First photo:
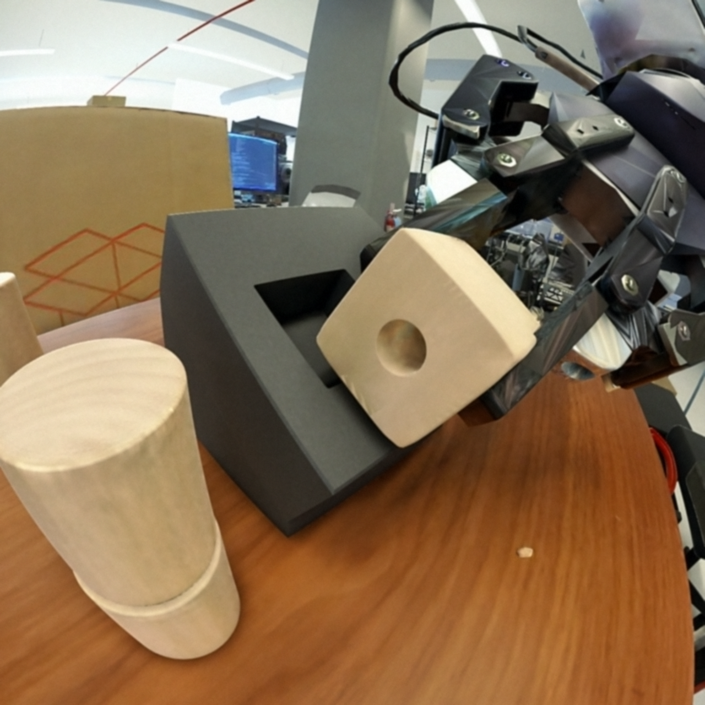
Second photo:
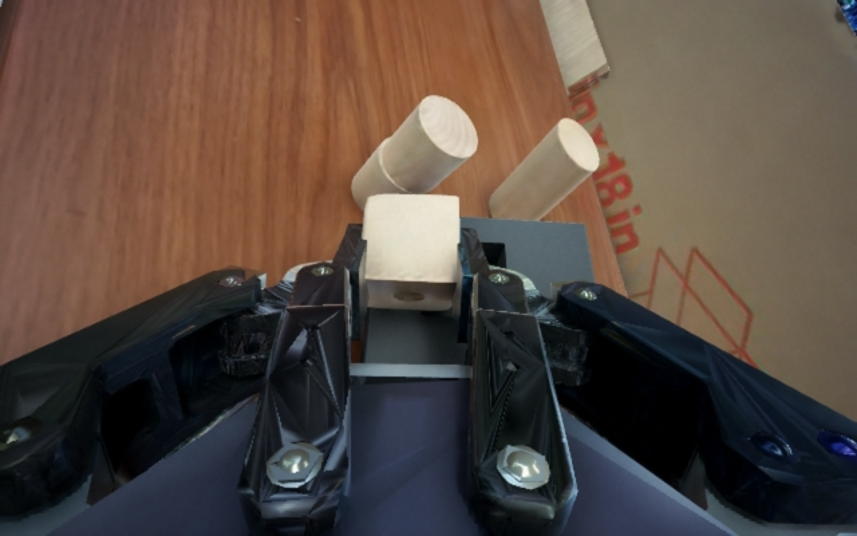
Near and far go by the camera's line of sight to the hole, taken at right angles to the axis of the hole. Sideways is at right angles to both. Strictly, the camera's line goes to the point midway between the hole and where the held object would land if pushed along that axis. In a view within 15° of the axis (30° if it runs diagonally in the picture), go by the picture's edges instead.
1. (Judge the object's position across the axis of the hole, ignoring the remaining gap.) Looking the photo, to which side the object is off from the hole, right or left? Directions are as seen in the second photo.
Left
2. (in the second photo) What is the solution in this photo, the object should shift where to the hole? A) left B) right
B
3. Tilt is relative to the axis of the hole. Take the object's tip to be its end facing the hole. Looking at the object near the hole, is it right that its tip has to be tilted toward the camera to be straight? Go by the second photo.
Yes
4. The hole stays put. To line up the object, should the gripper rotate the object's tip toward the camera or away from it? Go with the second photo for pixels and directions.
Rotate the tip 7° toward the camera.
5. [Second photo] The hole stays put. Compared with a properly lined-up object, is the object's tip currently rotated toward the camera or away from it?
The tip is rotated 7° away from the camera.
